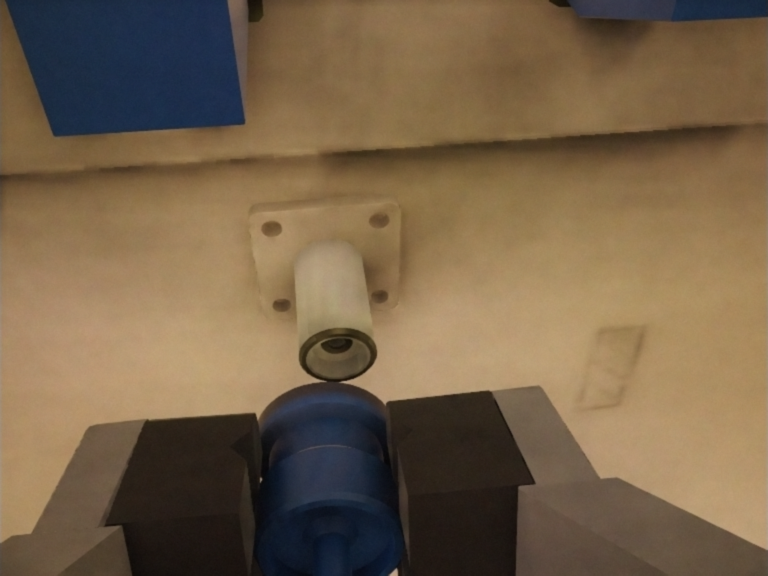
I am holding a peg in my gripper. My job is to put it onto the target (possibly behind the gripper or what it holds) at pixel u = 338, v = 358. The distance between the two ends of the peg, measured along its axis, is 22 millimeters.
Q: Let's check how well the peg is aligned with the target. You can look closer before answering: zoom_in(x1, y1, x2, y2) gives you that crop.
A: zoom_in(120, 146, 550, 576)
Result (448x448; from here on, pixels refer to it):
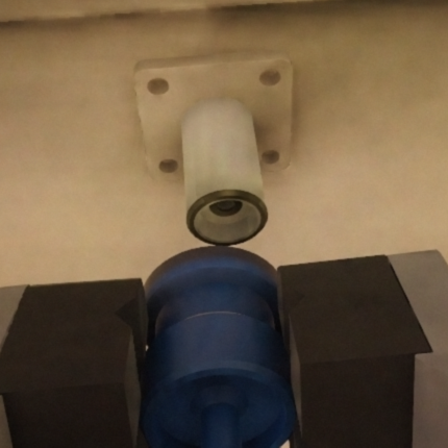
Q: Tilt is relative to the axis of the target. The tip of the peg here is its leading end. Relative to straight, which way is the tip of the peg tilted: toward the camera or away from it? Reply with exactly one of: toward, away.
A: away
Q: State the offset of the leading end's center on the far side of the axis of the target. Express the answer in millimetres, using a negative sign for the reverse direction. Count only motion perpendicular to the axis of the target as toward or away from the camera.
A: 3.8
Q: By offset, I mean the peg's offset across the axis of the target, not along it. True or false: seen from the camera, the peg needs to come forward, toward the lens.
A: True
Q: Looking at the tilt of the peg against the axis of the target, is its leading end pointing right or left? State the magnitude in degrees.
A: 0.9° right
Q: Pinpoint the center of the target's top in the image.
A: x=227, y=221
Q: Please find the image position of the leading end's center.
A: x=213, y=299
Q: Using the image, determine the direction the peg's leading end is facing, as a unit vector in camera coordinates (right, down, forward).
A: [-0.10, -0.51, 0.85]
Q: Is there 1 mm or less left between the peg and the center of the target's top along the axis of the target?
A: no
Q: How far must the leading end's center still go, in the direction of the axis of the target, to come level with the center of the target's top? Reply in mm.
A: 6.7 mm
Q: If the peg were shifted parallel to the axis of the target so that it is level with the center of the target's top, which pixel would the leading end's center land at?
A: x=209, y=247
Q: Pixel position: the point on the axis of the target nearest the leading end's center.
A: x=233, y=274
